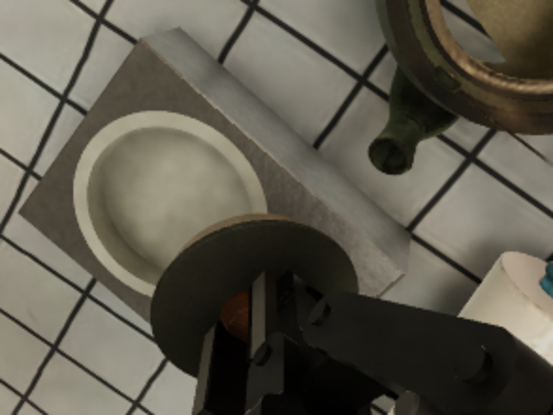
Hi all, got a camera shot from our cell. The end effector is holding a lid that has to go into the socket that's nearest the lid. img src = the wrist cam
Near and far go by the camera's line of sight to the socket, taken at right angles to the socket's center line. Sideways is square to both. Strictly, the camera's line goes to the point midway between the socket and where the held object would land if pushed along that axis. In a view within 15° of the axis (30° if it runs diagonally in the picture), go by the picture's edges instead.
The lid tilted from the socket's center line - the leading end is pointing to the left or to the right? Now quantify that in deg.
26 degrees left

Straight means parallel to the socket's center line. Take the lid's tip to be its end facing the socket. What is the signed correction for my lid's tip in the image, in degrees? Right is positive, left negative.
26°

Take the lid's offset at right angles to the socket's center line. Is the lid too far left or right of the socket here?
right

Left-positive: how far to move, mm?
35.7 mm
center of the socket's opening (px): [168, 212]
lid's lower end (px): [251, 283]
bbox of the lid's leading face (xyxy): [164, 211, 333, 347]
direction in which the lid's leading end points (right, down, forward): [-0.22, -0.50, 0.84]
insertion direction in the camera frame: [0.21, -0.34, 0.92]
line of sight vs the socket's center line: 32 degrees
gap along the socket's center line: 27.7 mm
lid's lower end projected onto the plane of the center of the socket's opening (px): [273, 245]
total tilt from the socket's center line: 27 degrees
